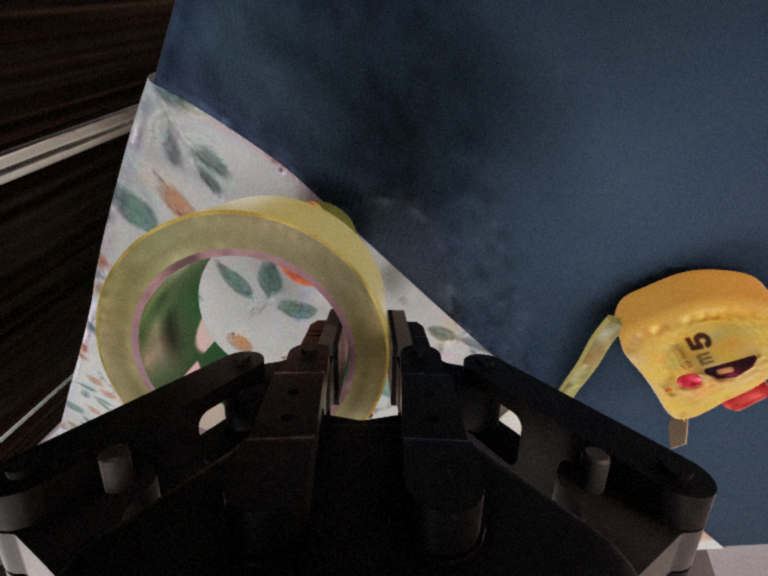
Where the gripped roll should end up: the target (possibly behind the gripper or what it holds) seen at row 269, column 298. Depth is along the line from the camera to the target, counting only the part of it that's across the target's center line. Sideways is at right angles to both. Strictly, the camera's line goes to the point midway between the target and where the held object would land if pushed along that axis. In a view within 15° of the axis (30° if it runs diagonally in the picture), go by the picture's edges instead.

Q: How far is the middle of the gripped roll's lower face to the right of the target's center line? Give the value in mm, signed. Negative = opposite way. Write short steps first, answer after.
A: Leading end at (277, 306), target at (298, 269)
Gap along the axis ≈ 27.8 mm
Pushed straight on, it lands at (302, 272)
Its miss has a component of 5.2 px to the right
Scale that way ≈ 1.92 px/mm
Offset = 5.2 / 1.92 = 2.7 mm
So: +2.7

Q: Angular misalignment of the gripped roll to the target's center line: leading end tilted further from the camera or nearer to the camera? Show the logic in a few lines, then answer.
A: If it were straight, the gripped roll would be seen about 52° from end-on
It's seen about 26° from end-on
Its tail end leans 52 - 26 = 26° nearer to the camera, so its leading end points further from the camera
So: further
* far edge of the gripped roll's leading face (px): (224, 382)
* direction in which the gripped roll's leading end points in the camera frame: [-0.02, -0.33, 0.94]
